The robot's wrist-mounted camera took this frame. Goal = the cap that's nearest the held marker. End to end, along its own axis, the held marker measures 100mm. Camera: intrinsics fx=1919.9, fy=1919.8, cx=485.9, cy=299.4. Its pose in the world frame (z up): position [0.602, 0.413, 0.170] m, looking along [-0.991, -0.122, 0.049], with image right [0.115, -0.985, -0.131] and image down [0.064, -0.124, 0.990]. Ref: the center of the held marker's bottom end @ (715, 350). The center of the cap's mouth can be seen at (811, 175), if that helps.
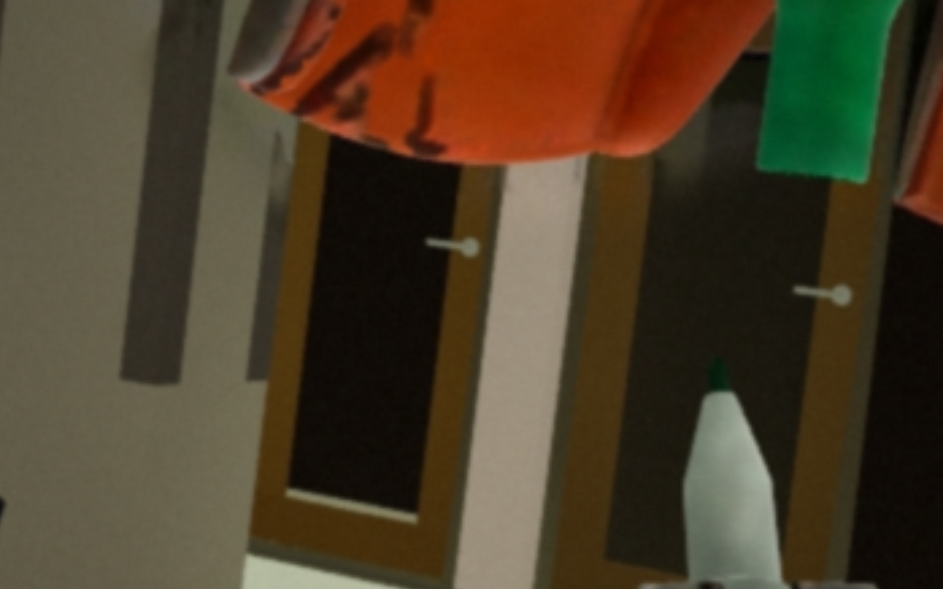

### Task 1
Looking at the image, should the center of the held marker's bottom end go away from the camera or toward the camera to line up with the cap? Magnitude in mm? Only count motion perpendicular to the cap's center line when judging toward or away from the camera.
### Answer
Hard to tell from this view: probably between 15.0 mm toward and 11.0 mm away. A closer look or another angle would help.
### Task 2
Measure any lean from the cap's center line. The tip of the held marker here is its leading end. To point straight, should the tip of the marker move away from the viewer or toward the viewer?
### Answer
toward
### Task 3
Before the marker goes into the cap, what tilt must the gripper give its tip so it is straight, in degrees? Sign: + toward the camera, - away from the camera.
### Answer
+28°
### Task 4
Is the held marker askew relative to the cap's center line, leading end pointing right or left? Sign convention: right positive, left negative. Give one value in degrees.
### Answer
-12
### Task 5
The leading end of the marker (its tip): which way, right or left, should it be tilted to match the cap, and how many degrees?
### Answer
Right, 12°
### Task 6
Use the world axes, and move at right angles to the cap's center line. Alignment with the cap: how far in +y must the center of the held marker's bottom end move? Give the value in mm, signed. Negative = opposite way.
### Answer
-6.5
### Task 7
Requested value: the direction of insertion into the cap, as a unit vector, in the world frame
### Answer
[0.00, 0.00, -1.00]
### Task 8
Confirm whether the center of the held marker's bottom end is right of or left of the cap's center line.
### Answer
left
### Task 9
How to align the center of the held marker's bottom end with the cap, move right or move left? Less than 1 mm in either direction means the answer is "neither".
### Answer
right
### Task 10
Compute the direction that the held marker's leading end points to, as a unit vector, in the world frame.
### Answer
[-0.50, 0.08, -0.86]
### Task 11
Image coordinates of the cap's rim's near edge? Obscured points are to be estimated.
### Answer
(812, 173)
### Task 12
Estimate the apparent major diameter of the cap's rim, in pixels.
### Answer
97 px
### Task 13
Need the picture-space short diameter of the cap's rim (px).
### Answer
4 px
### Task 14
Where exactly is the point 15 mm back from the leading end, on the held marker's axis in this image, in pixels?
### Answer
(727, 493)
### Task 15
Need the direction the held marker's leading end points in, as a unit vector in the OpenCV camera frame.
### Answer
[-0.02, -0.89, 0.45]
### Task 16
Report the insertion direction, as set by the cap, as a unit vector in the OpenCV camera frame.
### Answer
[0.13, -0.99, -0.05]
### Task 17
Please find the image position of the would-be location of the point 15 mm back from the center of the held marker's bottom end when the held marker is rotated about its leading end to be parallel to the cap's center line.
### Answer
(695, 500)
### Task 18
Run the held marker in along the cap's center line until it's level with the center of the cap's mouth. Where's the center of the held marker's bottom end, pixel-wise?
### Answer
(741, 166)
